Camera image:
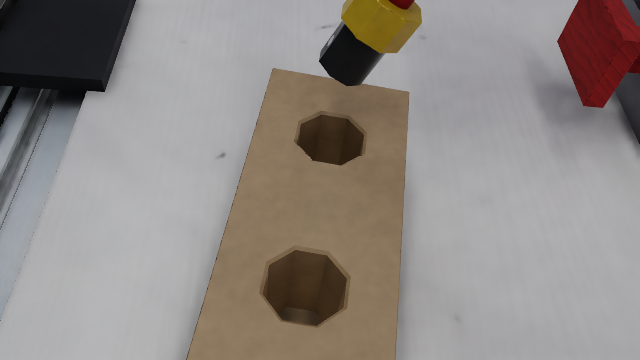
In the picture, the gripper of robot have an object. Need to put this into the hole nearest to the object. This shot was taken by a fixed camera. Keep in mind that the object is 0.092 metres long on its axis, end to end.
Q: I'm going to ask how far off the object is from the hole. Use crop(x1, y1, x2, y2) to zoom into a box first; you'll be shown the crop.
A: crop(190, 0, 430, 240)
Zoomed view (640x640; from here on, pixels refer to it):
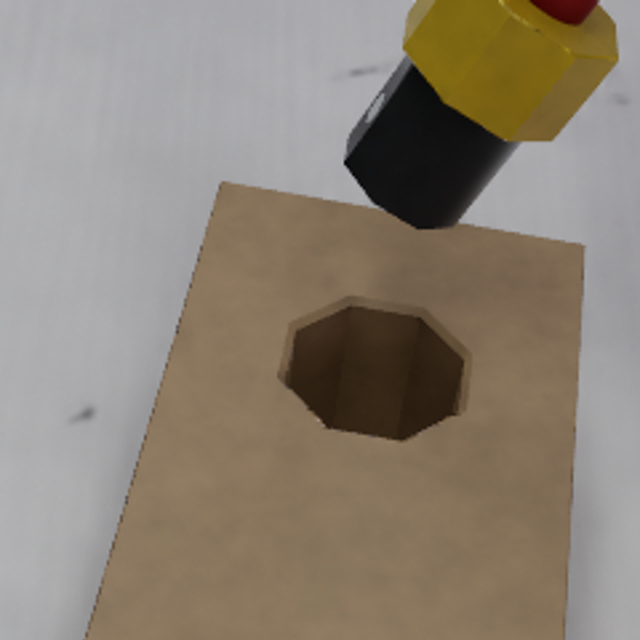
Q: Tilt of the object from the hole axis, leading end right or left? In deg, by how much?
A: left, 24 deg
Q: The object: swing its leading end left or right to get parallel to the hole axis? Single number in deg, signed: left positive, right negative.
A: -24
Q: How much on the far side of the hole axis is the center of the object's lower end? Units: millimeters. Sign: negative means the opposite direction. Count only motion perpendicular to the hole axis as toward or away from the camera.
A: 3.4
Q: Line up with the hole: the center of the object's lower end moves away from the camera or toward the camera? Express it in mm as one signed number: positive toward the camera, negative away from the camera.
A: 3.4
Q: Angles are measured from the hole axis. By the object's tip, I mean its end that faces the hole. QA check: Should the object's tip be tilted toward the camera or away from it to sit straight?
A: The tip should be tilted 8° away from the camera.
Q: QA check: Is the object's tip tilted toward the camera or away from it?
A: The tip is tilted 8° toward the camera.
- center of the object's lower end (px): (399, 183)
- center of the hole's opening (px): (376, 365)
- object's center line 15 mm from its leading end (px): (468, 92)
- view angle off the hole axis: 44 deg
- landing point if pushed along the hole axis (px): (371, 347)
